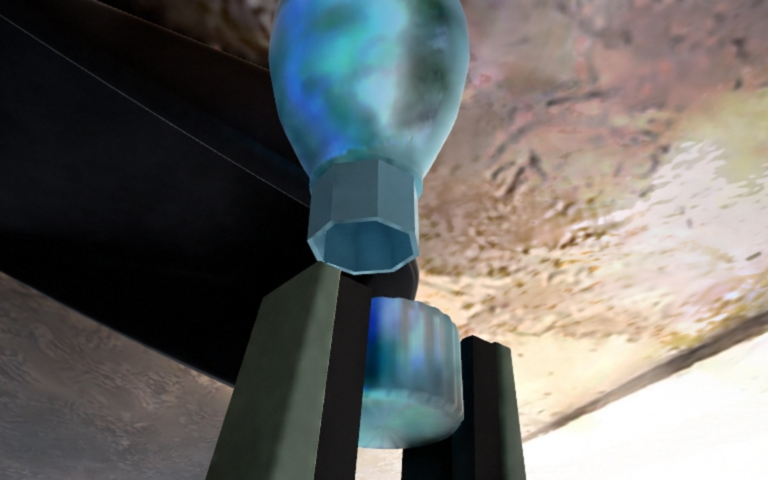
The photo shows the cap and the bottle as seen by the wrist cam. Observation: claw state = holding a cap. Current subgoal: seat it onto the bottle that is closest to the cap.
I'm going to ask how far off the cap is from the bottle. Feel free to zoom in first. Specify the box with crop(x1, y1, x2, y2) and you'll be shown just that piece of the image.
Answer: crop(240, 140, 580, 480)
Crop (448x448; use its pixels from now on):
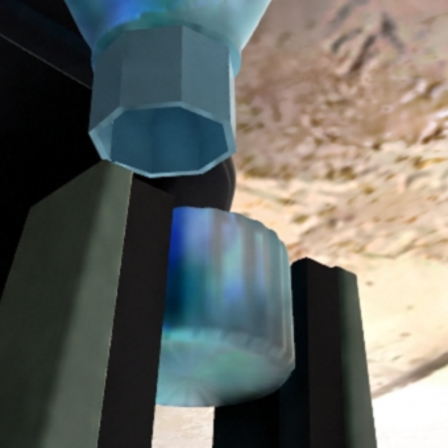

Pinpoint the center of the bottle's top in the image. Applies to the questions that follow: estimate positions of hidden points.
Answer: (163, 142)

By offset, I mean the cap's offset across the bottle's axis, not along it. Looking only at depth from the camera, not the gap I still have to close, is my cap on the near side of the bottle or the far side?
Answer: It's on the far side.

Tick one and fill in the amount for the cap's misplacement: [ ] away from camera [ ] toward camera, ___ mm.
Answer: Away from camera, 1.4 mm

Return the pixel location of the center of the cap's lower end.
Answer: (191, 257)

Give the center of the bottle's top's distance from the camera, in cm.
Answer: 13.2 cm

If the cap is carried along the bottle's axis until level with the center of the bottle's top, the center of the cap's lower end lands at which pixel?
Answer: (191, 147)

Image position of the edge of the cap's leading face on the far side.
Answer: (188, 299)

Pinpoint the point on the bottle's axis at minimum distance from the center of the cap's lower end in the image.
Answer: (160, 253)

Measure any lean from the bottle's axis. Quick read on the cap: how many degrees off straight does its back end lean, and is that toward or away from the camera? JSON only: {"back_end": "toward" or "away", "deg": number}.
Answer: {"back_end": "toward", "deg": 6}

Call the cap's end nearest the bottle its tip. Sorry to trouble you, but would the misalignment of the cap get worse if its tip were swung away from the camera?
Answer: Yes
